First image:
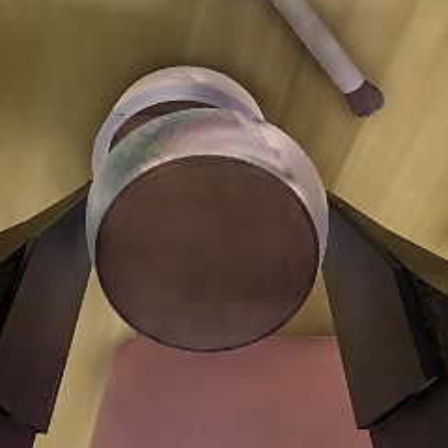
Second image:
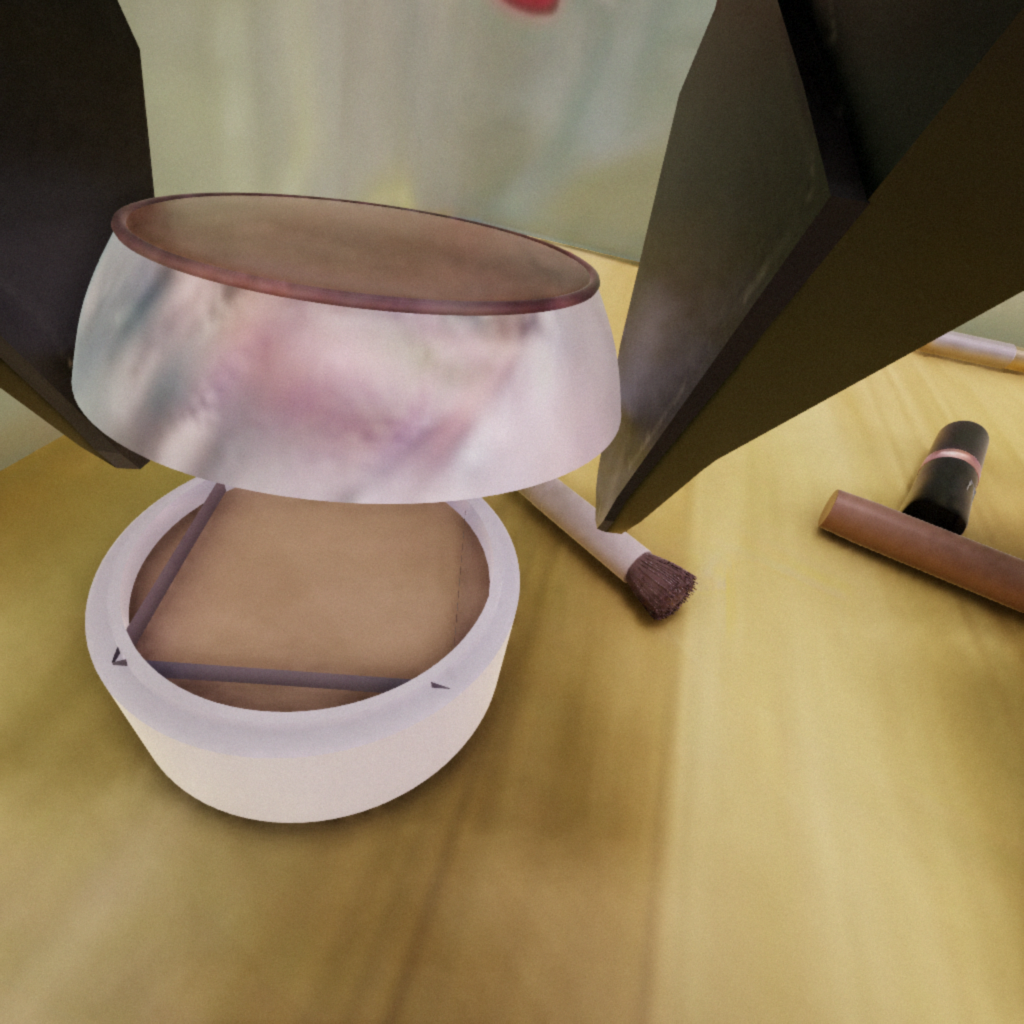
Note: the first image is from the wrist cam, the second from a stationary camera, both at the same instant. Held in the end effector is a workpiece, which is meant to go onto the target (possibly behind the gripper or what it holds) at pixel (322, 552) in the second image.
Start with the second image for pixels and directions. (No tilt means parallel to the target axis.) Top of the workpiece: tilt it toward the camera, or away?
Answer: Toward
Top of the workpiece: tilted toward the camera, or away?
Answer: Away
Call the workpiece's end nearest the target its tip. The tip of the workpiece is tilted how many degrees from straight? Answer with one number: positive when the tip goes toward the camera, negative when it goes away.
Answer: +7°
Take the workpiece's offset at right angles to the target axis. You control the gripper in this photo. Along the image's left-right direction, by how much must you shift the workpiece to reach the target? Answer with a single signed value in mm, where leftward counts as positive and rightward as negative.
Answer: +10.6 mm
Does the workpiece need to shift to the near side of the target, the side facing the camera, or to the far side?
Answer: near
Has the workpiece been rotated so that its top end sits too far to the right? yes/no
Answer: yes
